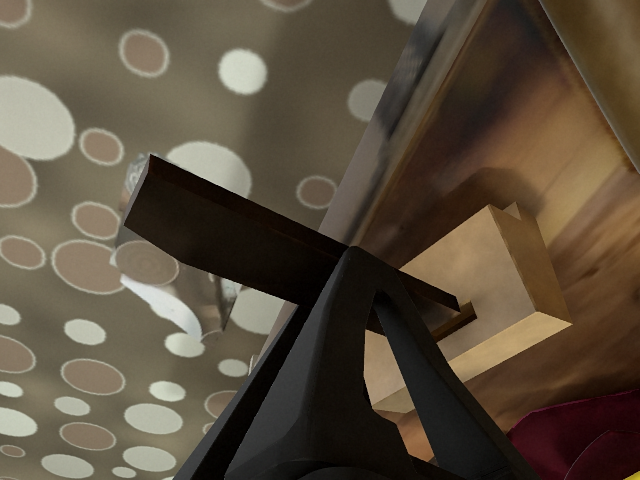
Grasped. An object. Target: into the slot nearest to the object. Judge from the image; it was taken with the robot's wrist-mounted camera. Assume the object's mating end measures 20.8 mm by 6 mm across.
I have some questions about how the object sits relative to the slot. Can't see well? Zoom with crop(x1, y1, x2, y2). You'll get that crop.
crop(200, 140, 500, 440)
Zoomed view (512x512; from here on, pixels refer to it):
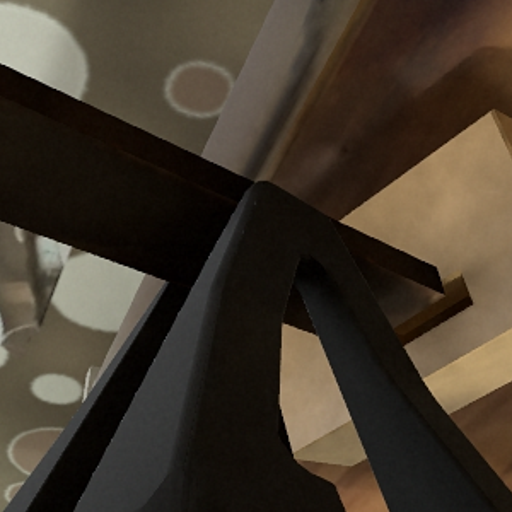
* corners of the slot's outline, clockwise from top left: (368, 326), (459, 268), (473, 304), (379, 360)
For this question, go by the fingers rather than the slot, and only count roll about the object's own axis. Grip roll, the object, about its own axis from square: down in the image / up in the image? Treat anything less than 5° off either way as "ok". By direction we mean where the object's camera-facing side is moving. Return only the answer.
ok
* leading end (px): (398, 310)
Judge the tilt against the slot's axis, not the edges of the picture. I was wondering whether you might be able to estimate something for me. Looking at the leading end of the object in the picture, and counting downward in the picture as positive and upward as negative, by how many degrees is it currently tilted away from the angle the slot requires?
+5°
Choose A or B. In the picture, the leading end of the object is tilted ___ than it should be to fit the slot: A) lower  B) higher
A
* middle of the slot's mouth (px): (418, 315)
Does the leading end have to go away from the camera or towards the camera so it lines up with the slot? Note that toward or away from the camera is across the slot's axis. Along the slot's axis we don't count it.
towards
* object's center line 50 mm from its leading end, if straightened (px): (186, 249)
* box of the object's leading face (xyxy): [354, 267, 445, 351]
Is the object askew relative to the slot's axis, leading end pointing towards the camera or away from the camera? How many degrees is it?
towards, 6°
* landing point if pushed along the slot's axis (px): (409, 313)
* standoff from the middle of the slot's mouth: 3.3 mm
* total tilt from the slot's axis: 8°
